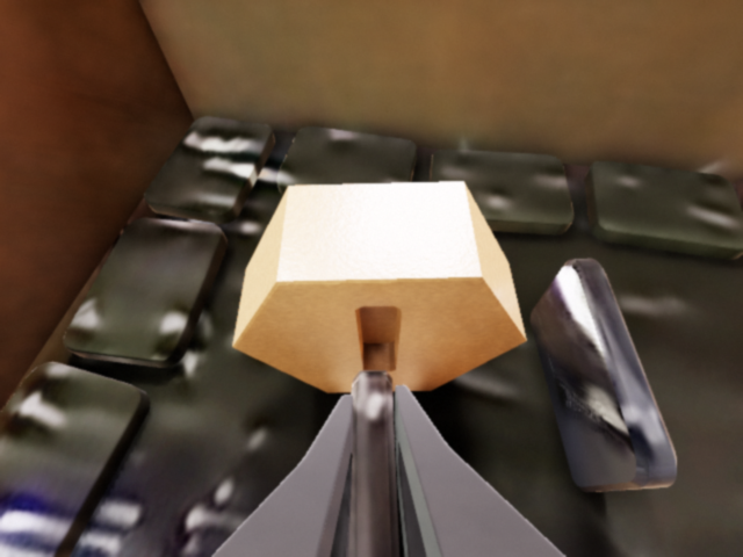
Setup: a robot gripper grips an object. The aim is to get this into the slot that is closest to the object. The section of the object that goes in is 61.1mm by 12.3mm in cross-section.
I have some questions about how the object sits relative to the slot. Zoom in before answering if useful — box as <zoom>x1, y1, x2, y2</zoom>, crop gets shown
<zoom>110, 117, 550, 557</zoom>
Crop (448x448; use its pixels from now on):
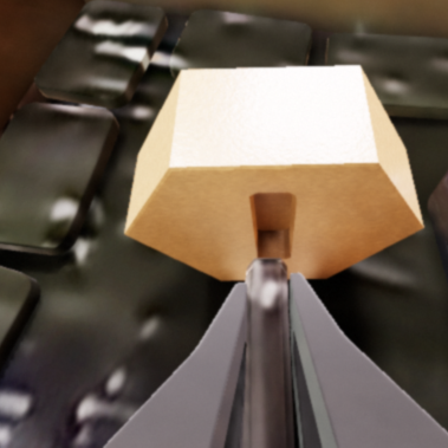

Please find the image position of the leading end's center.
[268, 269]

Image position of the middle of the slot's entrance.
[273, 232]

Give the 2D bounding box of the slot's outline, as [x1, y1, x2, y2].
[248, 192, 298, 259]

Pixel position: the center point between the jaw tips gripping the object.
[268, 294]

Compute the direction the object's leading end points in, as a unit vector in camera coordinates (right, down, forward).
[-0.02, -0.91, 0.41]

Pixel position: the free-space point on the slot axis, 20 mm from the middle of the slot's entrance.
[275, 290]

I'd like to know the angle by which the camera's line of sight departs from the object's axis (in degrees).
80.8 degrees

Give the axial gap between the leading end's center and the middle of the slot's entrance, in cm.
1.24 cm

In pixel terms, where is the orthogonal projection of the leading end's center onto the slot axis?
[274, 267]

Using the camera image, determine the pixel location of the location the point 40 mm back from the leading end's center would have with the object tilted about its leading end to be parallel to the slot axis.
[271, 406]

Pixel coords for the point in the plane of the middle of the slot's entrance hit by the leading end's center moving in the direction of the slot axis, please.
[267, 235]

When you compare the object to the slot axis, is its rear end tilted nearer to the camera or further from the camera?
Further

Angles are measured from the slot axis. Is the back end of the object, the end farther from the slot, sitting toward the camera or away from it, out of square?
Away from it
